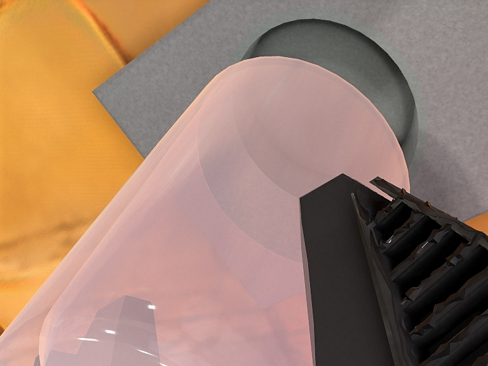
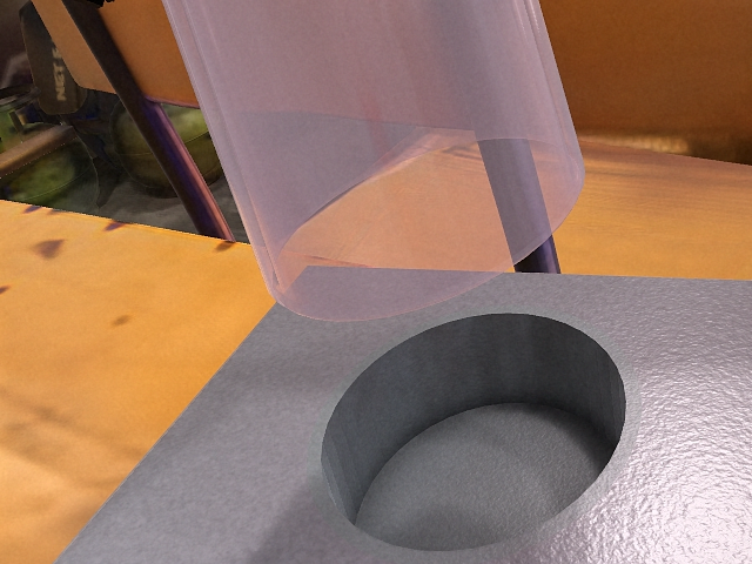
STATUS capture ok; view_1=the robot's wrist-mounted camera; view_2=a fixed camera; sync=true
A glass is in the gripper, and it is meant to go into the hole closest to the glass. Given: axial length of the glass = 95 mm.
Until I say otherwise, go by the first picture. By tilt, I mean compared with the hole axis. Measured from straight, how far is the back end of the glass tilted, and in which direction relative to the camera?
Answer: 4°, away from the camera

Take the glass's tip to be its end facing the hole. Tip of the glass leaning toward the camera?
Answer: Yes

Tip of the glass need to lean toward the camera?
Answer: No

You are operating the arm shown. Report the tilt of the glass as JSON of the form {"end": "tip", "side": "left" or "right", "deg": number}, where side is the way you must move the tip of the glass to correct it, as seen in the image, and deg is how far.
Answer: {"end": "tip", "side": "left", "deg": 3}

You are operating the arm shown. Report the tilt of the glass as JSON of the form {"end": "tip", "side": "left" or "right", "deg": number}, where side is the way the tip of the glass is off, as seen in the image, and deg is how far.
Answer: {"end": "tip", "side": "right", "deg": 3}

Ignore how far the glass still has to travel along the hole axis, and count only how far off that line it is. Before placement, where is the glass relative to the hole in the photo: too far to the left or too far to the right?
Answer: It's too far to the left.

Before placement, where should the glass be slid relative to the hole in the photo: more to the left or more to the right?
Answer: It should be slid more to the right.
